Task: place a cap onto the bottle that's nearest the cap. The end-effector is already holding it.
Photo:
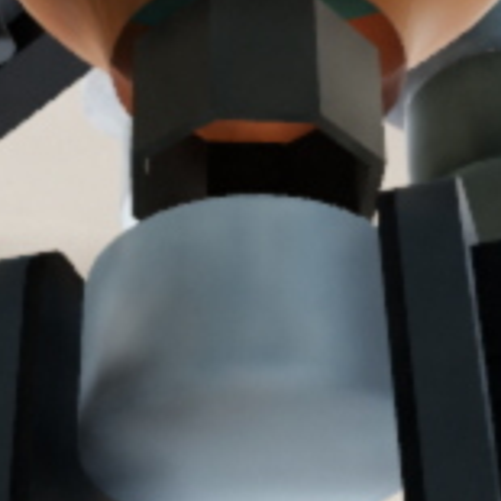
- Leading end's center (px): (252, 289)
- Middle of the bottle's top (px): (256, 191)
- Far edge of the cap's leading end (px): (254, 372)
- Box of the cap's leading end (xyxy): [84, 189, 419, 371]
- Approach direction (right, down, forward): [-0.04, -0.86, 0.51]
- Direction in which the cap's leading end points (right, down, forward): [-0.04, -0.85, 0.52]
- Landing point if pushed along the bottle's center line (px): (250, 206)
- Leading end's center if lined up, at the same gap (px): (258, 274)
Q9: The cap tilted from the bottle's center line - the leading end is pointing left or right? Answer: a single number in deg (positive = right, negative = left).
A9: 0
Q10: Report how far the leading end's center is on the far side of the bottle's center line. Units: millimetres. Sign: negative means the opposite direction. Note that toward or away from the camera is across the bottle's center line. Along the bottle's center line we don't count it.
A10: +2.3
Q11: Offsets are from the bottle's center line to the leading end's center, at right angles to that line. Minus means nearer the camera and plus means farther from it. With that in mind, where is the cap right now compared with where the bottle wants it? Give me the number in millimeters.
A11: +2.3 mm
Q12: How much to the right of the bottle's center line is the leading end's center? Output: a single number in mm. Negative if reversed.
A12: -0.5
